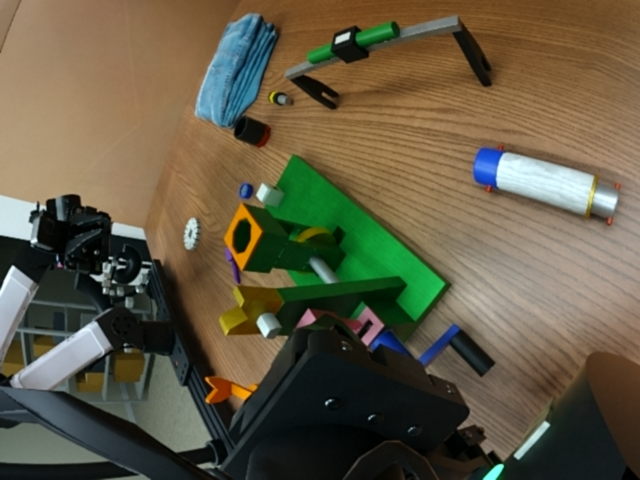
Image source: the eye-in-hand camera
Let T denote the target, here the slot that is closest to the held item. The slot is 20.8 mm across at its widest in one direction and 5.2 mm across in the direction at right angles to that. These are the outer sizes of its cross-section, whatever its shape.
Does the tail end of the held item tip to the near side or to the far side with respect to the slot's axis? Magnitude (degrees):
far side, 2.3°
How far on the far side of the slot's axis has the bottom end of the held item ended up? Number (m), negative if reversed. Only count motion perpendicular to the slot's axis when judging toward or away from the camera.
-0.0005
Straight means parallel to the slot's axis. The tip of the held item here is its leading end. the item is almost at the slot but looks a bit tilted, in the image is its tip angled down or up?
its tip is angled down.
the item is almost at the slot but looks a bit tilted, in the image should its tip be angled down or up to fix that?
its tip should be angled up.
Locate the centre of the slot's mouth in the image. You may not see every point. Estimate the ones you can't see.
x=362, y=331
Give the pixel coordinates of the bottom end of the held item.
x=354, y=332
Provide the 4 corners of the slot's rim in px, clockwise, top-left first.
x=368, y=318, x=373, y=323, x=357, y=343, x=352, y=338
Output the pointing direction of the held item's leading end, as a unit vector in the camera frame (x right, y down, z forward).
[0.73, 0.26, 0.63]
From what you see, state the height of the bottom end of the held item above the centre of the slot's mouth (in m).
0.0109 m
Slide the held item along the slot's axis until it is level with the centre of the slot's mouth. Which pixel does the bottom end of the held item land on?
x=363, y=331
